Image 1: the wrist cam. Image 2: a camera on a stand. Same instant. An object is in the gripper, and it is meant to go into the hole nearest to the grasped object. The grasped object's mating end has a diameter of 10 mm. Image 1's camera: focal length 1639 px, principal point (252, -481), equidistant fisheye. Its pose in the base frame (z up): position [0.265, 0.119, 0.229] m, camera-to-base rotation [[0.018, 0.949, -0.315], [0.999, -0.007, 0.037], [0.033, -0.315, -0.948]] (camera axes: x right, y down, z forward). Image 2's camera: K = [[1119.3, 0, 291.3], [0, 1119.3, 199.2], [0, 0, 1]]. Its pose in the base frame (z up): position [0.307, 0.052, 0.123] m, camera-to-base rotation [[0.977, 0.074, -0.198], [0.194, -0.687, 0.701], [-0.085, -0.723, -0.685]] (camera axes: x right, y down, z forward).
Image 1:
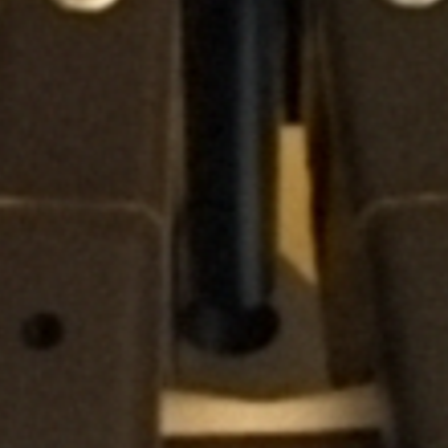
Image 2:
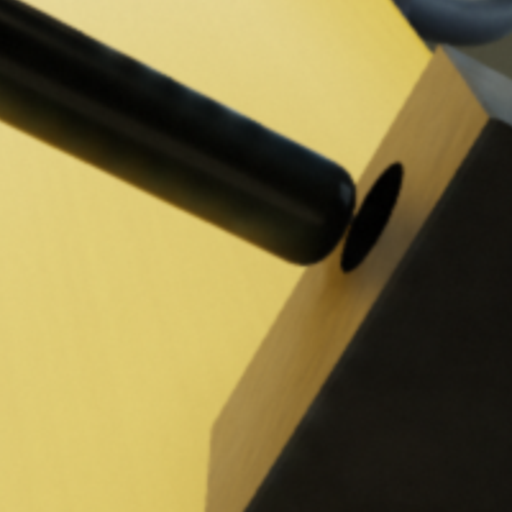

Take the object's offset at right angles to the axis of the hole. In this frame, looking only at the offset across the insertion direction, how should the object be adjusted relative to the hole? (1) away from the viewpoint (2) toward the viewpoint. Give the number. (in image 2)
2

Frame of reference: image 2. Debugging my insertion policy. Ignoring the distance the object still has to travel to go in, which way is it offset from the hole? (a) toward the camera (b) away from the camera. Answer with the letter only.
b

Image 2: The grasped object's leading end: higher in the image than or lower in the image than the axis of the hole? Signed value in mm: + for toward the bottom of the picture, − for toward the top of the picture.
2

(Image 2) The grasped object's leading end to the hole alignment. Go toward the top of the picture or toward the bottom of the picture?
Up

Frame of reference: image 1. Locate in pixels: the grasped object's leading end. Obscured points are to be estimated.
(232, 294)

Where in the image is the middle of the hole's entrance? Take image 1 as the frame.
(229, 323)

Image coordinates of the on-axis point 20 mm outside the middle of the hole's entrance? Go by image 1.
(228, 174)

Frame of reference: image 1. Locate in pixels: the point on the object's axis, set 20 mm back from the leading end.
(231, 145)

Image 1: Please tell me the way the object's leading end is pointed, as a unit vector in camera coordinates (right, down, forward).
[0.00, 0.97, 0.23]

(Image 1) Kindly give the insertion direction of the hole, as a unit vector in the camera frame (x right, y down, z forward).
[0.00, 0.97, 0.23]

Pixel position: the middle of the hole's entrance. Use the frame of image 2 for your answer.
(371, 217)

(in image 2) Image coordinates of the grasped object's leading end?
(341, 227)

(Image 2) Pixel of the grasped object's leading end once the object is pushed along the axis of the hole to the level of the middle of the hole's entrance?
(354, 233)

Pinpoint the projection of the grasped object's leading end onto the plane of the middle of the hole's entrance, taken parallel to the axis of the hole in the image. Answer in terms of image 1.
(232, 304)
